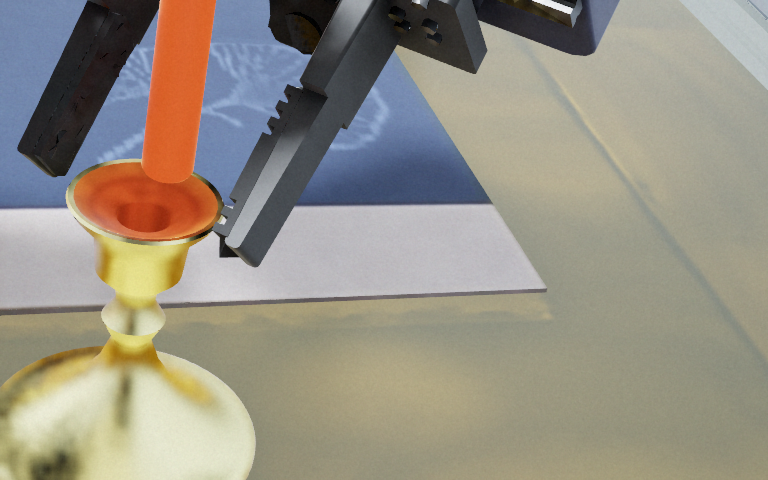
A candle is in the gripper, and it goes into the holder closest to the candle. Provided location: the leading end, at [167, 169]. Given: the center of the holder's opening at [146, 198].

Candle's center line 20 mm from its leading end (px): [176, 93]
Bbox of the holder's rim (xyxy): [76, 162, 215, 236]
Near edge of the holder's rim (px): [141, 236]
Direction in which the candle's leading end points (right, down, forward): [-0.18, 0.79, 0.58]
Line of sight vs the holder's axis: 58 degrees
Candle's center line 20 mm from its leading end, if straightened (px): [176, 90]
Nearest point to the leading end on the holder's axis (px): [148, 174]
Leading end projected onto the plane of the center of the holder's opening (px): [164, 193]
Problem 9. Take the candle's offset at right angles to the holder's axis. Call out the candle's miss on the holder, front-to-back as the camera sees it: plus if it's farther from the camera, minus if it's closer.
+3.0 mm
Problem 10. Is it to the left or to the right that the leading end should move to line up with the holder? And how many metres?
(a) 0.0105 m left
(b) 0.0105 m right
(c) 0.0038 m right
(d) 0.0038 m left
d
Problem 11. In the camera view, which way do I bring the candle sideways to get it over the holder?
To the left
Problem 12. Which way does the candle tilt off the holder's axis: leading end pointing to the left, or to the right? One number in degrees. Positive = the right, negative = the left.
0
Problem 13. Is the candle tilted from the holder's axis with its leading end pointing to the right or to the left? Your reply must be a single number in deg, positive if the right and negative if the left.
0
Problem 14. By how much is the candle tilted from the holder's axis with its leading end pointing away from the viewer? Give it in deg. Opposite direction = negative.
3
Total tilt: 3 degrees
